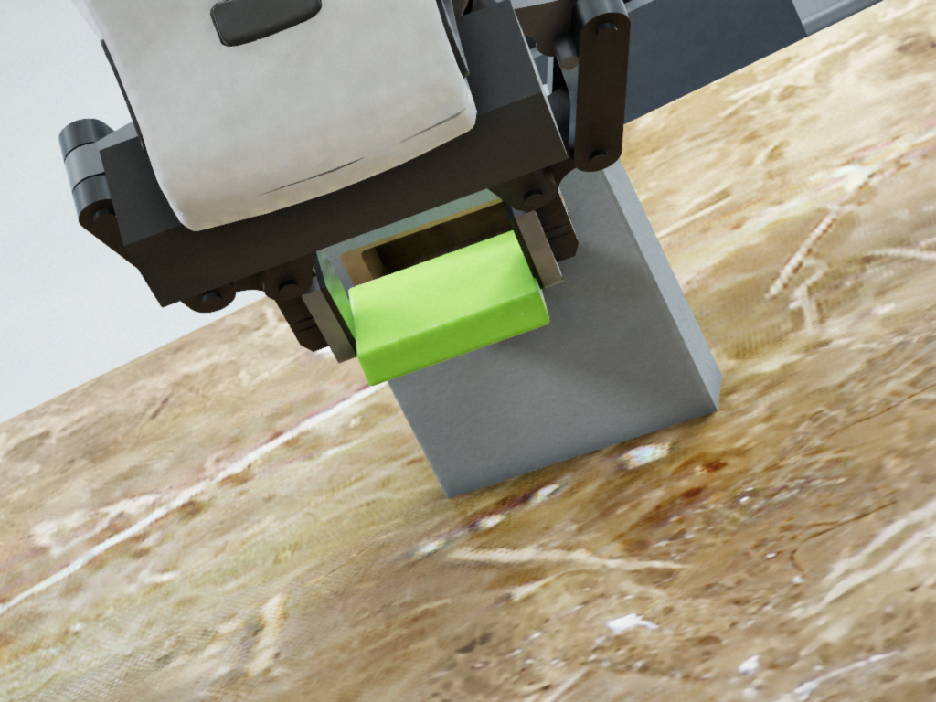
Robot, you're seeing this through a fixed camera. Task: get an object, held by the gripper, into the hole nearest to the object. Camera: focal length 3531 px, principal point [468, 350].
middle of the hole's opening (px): [455, 240]
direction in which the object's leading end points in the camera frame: [-0.07, -0.36, 0.93]
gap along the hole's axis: 11.6 mm
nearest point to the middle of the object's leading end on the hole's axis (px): [449, 261]
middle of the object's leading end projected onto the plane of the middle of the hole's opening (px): [446, 252]
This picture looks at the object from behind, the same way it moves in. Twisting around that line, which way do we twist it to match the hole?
Counterclockwise.
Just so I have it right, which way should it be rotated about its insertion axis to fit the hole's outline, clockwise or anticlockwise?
Anticlockwise
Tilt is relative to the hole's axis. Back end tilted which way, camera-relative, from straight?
Toward the camera.
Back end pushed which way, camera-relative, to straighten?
Away from the camera.
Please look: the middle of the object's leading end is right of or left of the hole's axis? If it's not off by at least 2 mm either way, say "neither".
neither
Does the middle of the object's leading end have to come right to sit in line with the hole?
yes
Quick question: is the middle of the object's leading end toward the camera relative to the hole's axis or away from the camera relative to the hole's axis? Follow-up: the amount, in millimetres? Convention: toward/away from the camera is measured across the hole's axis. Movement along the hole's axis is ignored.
away, 4.1 mm
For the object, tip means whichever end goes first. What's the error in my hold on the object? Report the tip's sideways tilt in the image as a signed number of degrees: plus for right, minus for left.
-9°
